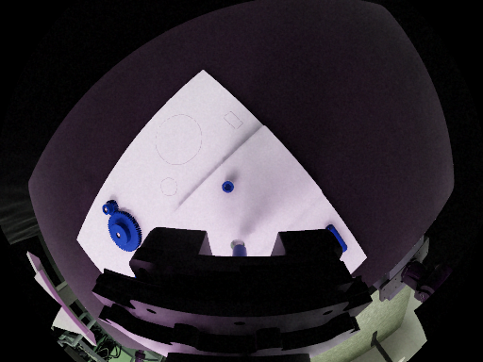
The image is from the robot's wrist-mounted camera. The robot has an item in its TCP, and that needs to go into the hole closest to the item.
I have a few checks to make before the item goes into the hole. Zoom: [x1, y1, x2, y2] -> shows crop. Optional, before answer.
[200, 190, 300, 290]
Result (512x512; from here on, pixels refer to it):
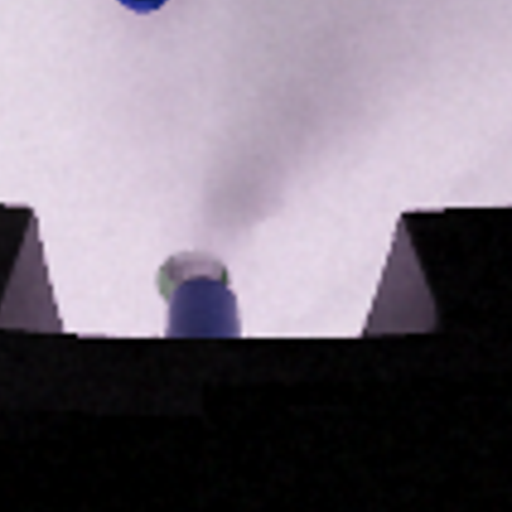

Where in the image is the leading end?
[203, 307]

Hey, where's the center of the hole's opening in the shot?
[192, 281]

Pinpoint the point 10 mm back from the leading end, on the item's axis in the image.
[203, 330]

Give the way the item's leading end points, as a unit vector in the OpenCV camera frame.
[-0.01, -0.10, 1.00]

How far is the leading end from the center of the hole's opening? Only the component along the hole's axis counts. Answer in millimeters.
Unclear from this far: about 4 to 26 mm. A closer look would help.

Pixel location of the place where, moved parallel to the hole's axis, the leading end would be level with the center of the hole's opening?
[203, 270]

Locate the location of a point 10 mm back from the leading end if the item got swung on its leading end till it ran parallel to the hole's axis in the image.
[202, 330]

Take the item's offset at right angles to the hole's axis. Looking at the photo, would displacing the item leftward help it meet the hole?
Yes

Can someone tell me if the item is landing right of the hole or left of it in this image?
It's landing right of it.

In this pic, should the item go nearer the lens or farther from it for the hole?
Farther

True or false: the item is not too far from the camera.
True

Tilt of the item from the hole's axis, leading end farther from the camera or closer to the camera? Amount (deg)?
0°
